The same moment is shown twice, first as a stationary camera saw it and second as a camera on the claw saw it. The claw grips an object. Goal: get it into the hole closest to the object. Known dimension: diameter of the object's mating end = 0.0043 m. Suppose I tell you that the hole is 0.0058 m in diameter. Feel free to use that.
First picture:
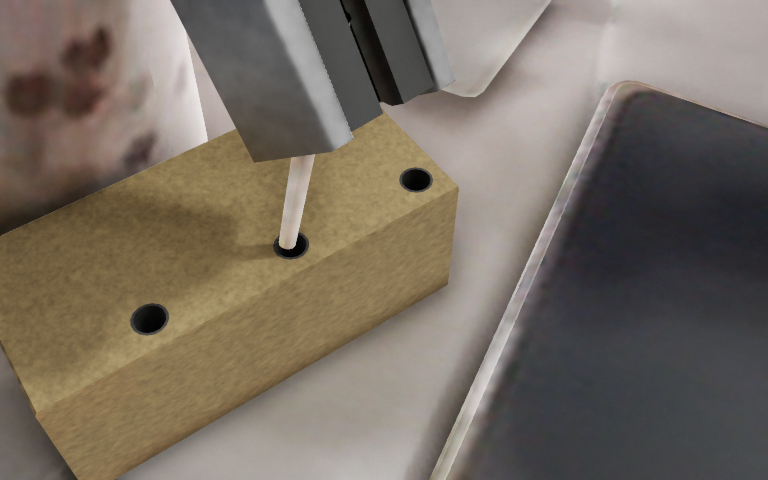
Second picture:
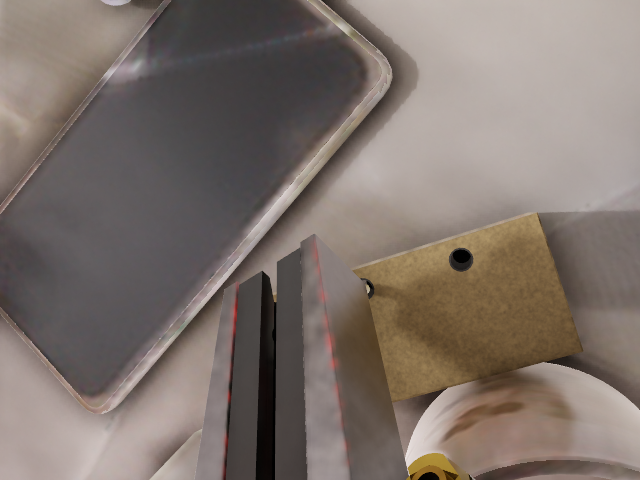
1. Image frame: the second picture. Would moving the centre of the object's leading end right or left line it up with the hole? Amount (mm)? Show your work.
Leading end at (364, 288), hole at (362, 289)
Gap along the axis ≈ 1.3 mm
Pushed straight in, it lands at (365, 288)
Its miss has a component of 2.6 px right
Scale that way ≈ 3.37 px/mm
Offset = 2.6 / 3.37 = 0.8 mm
=> Left, 0.8 mm
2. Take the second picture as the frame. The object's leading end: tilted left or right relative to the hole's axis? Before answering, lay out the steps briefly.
Leading end at (364, 288)
10 mm back along its center line: (351, 297)
If it were straight, that would be at (359, 292)
The difference has a component of 8.3 px left
At about 3.54 px/mm, that's 8.3 / 3.54 = 2.3 mm
Its tail end leans asin(2.3 / 10) = 13° that way, so its leading end points right
=> Right
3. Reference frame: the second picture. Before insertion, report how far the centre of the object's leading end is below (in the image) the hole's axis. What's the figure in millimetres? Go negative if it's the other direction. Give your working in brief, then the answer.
Leading end at (364, 288), hole at (362, 289)
Gap along the axis ≈ 1.3 mm
Pushed straight in, it lands at (365, 288)
Its miss has a component of 1.3 px up in the image
Scale that way ≈ 3.39 px/mm
Offset = 1.3 / 3.39 = 0.4 mm
=> -0.4
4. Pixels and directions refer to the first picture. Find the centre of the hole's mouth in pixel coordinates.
(291, 245)
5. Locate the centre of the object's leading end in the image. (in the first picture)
(287, 243)
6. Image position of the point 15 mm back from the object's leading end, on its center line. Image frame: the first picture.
(297, 181)
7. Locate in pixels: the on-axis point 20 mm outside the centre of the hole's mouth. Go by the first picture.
(282, 175)
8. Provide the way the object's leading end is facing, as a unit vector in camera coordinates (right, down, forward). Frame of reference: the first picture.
[-0.19, 0.75, 0.64]
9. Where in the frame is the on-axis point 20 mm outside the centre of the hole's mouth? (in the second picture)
(351, 297)
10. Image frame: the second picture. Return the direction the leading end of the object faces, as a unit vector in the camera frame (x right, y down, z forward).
[0.42, -0.17, 0.89]
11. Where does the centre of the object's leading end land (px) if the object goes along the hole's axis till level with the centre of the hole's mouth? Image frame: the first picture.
(287, 247)
